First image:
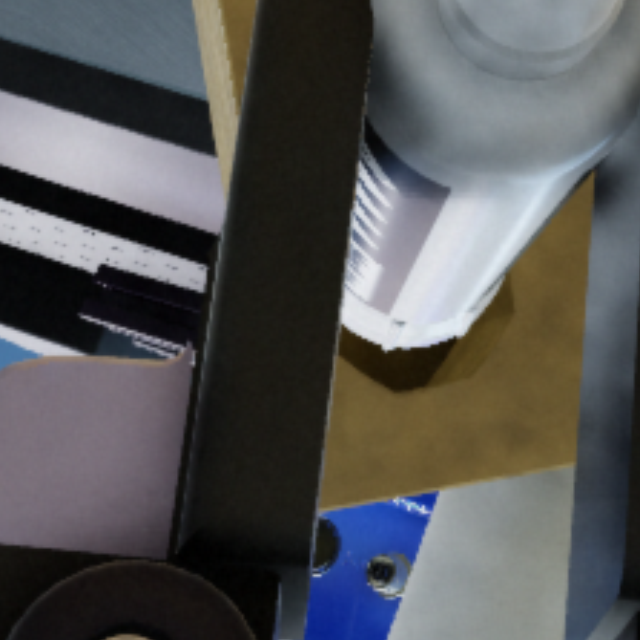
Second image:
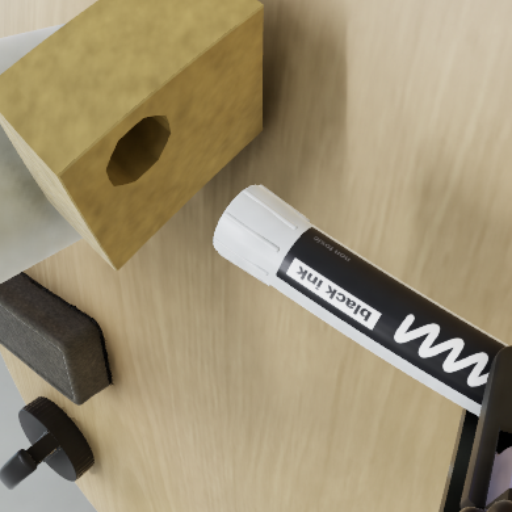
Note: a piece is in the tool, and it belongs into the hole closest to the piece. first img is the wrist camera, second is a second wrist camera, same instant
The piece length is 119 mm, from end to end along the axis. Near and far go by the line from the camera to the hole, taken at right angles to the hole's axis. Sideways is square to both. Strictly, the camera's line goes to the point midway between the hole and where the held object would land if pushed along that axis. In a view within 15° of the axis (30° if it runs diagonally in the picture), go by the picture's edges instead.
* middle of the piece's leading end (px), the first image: (406, 252)
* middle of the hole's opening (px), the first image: (415, 291)
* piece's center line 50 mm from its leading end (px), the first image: (452, 154)
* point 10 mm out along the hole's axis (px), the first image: (429, 284)
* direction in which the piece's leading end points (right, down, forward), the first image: [-0.13, 0.15, 0.98]
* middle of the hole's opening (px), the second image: (139, 151)
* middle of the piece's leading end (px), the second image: (237, 217)
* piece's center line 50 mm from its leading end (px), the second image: (412, 332)
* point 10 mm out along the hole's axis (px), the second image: (163, 173)
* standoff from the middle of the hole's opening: 35.7 mm
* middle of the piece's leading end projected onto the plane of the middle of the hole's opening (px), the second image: (141, 133)
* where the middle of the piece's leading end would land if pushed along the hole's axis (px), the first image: (359, 281)
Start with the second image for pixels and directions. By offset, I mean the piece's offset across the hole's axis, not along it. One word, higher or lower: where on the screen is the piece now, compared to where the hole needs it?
higher
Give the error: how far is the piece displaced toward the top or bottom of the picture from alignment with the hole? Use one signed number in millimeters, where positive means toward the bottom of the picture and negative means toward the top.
-3.8 mm
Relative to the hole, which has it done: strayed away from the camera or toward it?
toward
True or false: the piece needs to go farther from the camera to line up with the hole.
True
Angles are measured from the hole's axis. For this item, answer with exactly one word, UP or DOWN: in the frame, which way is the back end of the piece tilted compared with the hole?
UP
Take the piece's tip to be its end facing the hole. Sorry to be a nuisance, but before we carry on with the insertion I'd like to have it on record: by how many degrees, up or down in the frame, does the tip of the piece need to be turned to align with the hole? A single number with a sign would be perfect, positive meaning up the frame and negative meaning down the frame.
+5°
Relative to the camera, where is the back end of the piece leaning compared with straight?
Toward the camera
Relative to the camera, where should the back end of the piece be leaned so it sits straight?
Away from the camera
